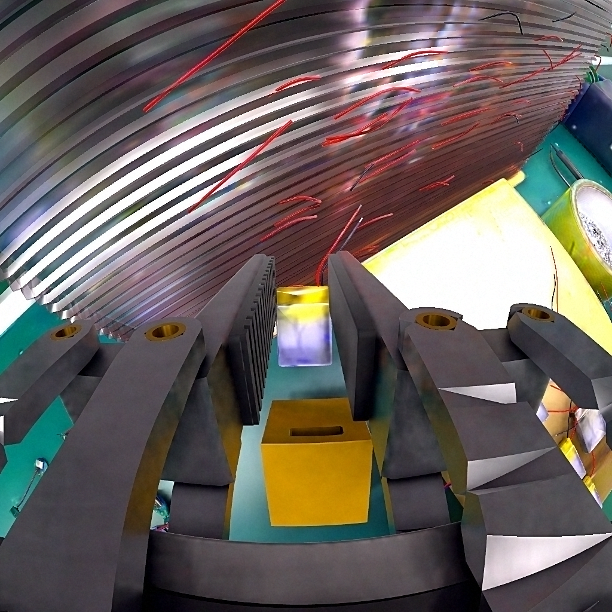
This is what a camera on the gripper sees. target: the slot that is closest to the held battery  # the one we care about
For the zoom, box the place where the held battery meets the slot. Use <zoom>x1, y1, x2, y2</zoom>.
<zoom>170, 150, 470, 450</zoom>
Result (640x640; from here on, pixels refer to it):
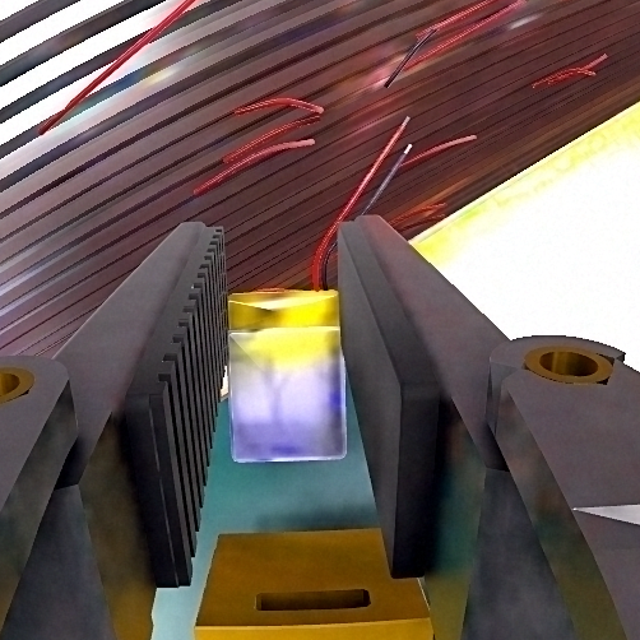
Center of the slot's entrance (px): (312, 600)
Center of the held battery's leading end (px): (289, 457)
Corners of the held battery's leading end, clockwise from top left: (234, 454), (345, 451), (347, 460), (231, 463)
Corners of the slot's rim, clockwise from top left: (255, 593), (367, 588), (371, 607), (253, 611)
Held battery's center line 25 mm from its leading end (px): (283, 315)
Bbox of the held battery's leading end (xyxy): [231, 451, 347, 463]
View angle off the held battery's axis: 73°
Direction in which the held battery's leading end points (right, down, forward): [0.04, 0.99, 0.11]
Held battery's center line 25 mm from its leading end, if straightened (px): (283, 316)
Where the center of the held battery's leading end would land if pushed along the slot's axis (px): (295, 597)

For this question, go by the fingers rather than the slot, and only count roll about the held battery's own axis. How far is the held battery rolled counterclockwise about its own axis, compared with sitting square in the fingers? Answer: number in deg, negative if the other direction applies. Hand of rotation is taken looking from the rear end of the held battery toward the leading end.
-2

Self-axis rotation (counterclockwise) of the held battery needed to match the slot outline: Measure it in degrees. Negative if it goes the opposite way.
1

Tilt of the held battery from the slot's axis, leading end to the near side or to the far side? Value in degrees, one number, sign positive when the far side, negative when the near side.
0

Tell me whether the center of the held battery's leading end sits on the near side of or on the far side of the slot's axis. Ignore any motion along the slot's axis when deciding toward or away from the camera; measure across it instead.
Far side

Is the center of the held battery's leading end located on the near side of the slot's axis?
No

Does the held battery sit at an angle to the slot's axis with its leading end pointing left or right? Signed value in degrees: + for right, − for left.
0

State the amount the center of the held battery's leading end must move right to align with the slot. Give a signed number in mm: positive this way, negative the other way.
3

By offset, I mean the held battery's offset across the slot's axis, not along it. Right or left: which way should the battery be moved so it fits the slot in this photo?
right
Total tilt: 0°
